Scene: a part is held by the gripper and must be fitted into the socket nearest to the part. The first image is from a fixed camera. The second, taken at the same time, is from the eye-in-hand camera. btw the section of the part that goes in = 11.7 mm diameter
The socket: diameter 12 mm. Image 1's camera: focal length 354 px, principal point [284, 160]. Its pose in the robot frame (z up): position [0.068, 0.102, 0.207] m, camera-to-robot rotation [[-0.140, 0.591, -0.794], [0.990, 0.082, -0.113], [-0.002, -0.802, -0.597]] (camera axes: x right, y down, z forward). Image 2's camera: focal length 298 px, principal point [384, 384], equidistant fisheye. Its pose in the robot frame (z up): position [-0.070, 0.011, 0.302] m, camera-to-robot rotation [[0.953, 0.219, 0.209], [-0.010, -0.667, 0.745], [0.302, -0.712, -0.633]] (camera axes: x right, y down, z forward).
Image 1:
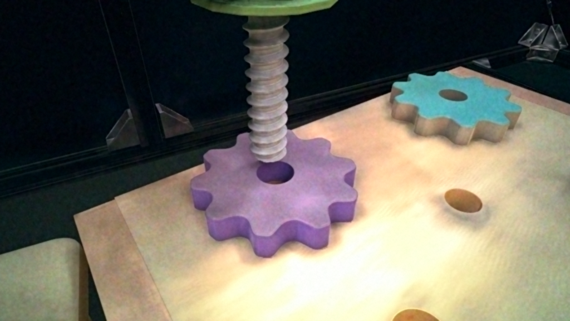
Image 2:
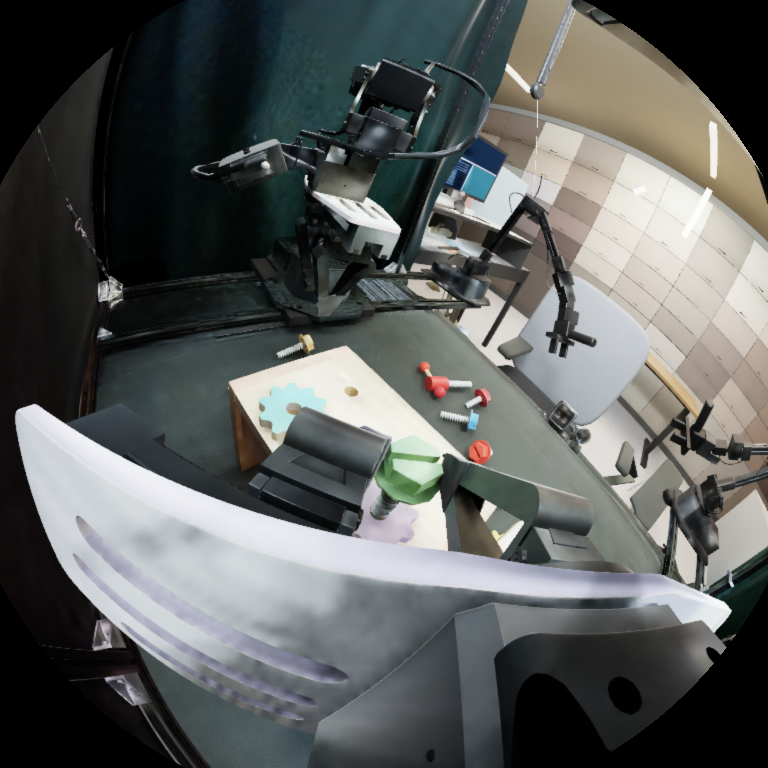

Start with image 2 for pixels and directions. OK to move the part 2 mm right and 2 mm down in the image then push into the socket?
No. That move goes the wrong way. Shift the part 2 mm right and 2 mm up in the image. Then slide it straight in.
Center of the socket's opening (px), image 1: [275, 171]
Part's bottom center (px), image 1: [269, 152]
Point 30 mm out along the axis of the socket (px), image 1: [273, 84]
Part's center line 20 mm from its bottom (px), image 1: [268, 94]
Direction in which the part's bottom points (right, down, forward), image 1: [-0.01, 0.80, 0.60]
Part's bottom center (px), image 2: [378, 510]
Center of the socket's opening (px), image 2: [379, 511]
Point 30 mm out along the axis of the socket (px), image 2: [395, 490]
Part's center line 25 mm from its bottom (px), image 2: [392, 491]
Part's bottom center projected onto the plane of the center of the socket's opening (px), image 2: [376, 513]
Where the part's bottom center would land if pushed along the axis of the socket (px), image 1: [270, 167]
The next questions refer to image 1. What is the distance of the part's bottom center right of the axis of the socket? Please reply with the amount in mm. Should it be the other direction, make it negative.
-2
